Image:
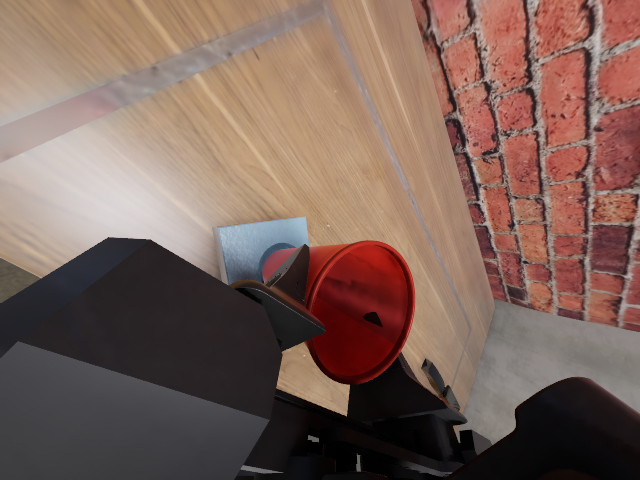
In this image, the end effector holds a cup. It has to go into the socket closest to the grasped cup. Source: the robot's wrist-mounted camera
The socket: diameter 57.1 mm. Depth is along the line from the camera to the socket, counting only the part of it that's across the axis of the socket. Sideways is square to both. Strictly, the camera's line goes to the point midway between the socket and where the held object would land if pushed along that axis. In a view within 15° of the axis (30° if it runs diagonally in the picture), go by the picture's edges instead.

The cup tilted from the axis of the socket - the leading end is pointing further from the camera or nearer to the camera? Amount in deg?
7° further

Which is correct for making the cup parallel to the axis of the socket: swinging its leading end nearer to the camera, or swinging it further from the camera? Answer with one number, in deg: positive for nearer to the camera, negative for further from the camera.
7

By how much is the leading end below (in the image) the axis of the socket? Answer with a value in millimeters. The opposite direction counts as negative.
3.6

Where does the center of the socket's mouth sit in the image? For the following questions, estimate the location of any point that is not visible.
(282,266)

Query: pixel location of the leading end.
(284,271)

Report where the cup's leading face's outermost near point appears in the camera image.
(264,262)

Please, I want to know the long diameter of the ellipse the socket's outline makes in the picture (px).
49

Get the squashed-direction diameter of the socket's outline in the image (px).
43

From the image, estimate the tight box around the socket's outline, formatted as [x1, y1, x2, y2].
[258, 242, 302, 290]

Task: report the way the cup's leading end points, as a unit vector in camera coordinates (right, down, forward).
[-0.49, -0.01, 0.87]

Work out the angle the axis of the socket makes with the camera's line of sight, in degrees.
27

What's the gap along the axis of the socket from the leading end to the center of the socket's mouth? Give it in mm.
Can't tell exactly at this size: probably 0 to 16 mm. A closer look would help.

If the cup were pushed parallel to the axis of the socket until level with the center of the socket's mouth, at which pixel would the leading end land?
(281,269)

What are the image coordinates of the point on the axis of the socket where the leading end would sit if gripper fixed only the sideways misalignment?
(286,268)
